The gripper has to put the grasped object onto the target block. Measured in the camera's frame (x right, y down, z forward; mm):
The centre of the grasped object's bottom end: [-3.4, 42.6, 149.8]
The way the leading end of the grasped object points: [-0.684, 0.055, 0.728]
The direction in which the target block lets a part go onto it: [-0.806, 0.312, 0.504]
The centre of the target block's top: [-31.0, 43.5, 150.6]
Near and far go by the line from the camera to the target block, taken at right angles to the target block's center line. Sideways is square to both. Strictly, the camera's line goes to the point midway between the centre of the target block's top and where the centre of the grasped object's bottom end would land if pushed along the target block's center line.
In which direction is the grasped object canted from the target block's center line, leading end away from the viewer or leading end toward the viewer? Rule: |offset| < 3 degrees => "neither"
Away

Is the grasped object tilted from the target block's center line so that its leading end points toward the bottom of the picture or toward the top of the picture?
Up

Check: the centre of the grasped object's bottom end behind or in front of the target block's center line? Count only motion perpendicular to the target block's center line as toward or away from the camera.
Behind

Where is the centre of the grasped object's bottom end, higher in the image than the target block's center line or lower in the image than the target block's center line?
Lower
